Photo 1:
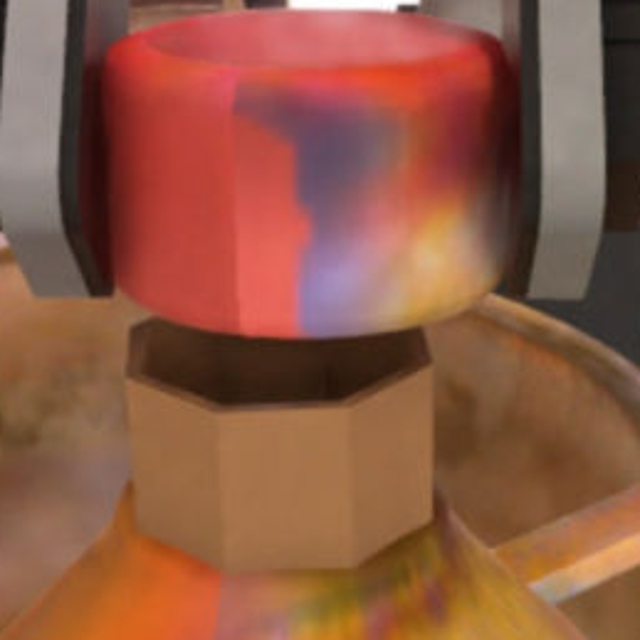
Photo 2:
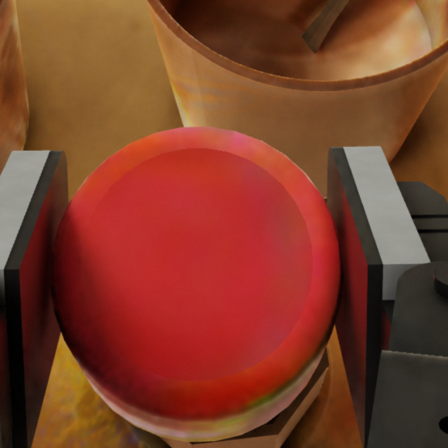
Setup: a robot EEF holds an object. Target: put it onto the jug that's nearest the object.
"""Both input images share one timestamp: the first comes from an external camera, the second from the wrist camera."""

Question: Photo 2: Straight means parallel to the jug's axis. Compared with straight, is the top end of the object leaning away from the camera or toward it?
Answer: Toward
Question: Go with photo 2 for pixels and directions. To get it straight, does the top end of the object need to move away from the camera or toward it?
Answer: Away
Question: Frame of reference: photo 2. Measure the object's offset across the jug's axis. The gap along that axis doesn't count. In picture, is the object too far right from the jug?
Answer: No
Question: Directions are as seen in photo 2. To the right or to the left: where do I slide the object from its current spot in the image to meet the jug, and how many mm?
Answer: To the right, 3.3 mm
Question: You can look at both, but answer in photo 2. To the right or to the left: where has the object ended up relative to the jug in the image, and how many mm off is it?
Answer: To the left, 3.3 mm
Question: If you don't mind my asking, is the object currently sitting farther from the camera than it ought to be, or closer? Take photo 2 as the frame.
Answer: farther
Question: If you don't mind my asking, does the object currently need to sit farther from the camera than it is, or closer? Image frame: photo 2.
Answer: closer
